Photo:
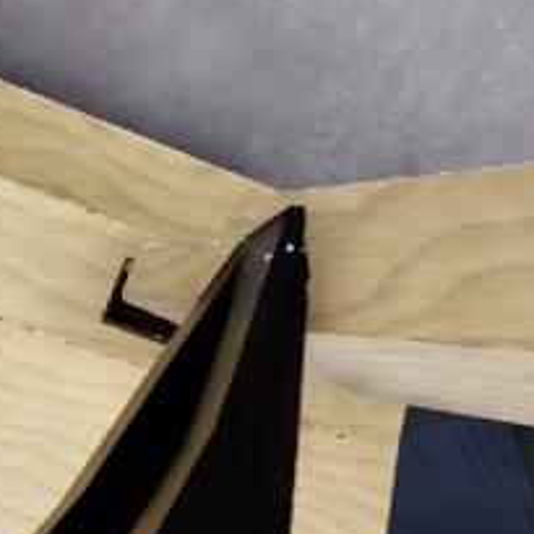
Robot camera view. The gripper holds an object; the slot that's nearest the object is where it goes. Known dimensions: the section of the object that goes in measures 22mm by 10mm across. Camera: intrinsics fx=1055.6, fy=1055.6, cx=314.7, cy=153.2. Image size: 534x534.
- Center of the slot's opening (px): [178, 312]
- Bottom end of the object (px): [184, 295]
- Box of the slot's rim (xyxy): [103, 258, 250, 365]
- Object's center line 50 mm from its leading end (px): [357, 302]
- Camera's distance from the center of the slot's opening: 18.6 cm
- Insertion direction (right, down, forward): [-0.30, 0.10, 0.95]
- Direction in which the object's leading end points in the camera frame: [-0.55, 0.09, 0.83]
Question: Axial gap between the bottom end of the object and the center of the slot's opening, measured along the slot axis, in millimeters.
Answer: Can't tell exactly when looking along the axis: probably 0 to 12 mm. A side view would help.
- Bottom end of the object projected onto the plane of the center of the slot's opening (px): [178, 294]
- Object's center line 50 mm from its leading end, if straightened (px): [256, 304]
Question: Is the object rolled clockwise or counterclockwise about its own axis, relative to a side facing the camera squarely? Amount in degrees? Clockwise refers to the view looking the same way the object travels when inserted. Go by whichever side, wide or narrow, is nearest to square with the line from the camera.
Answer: Clockwise, 20°
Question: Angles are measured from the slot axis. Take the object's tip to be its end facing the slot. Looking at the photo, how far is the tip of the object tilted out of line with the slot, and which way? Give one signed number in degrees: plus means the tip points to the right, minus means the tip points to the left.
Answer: -16°
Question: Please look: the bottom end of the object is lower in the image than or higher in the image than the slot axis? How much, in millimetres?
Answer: Higher, 3.1 mm
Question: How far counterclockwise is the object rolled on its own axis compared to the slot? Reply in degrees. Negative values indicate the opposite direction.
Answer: -3
